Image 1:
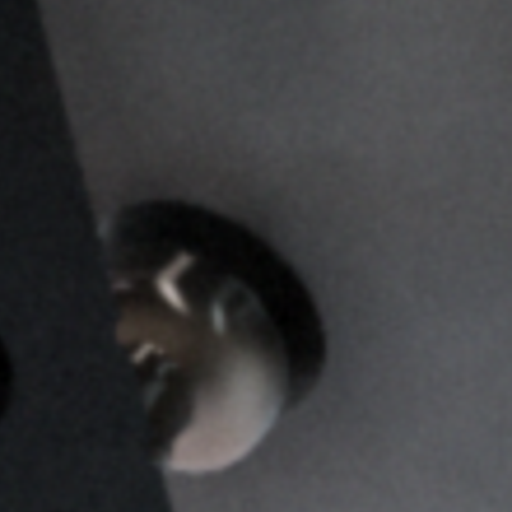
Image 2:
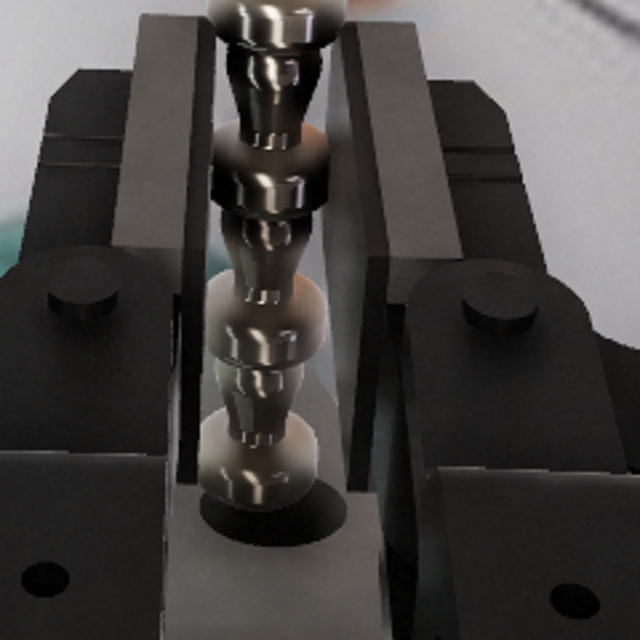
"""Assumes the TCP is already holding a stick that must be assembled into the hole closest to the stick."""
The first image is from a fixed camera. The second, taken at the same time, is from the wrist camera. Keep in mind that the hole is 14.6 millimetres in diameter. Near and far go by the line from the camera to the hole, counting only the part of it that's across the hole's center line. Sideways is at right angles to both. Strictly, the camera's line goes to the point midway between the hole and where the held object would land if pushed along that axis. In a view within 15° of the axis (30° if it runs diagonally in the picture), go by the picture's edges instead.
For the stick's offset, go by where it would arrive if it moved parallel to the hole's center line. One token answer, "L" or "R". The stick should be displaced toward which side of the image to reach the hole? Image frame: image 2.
R

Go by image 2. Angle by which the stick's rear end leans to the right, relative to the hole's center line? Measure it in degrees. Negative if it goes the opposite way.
+1

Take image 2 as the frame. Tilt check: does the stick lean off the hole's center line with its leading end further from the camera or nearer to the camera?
Further

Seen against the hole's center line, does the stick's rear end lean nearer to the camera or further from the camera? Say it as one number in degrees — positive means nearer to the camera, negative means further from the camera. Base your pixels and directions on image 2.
+7

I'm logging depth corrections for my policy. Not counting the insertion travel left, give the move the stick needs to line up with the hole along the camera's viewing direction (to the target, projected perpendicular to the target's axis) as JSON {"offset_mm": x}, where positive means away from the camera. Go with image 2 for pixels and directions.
{"offset_mm": 1.6}
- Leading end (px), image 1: (199,334)
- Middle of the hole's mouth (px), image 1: (206,314)
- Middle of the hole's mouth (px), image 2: (273,507)
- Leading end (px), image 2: (254,480)
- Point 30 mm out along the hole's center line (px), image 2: (279,224)
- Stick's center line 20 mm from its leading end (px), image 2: (262,303)
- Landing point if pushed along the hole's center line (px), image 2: (253,515)
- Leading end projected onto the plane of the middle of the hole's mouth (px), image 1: (227,292)
